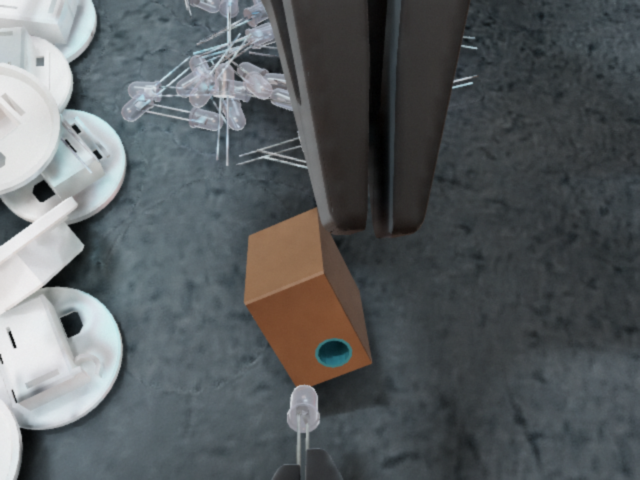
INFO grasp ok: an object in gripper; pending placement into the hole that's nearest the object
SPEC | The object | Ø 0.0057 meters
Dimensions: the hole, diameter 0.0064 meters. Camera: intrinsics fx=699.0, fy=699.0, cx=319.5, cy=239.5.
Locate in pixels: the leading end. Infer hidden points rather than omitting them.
x=304, y=390

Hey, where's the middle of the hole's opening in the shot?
x=333, y=353

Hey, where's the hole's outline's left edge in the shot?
x=318, y=354

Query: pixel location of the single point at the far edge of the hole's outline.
x=334, y=365

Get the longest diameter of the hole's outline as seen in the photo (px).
31 px

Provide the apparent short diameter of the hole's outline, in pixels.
24 px

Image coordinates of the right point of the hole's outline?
x=349, y=351

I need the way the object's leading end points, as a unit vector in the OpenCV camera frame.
[0.01, -0.38, 0.93]

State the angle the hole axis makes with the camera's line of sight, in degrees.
39°

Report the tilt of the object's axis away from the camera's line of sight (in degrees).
34°

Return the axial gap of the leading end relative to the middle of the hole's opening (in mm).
14.5 mm

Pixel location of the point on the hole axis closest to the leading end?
x=339, y=403

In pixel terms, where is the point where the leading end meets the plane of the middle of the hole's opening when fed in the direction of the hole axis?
x=302, y=341

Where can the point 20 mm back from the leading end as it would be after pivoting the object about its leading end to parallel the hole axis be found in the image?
x=308, y=477

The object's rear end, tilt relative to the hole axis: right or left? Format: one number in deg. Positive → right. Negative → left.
-3

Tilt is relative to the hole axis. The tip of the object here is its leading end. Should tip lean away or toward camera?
toward

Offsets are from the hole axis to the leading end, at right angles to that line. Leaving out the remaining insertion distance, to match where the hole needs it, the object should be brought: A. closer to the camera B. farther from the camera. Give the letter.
B

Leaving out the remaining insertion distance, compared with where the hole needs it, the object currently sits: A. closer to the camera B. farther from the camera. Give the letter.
A
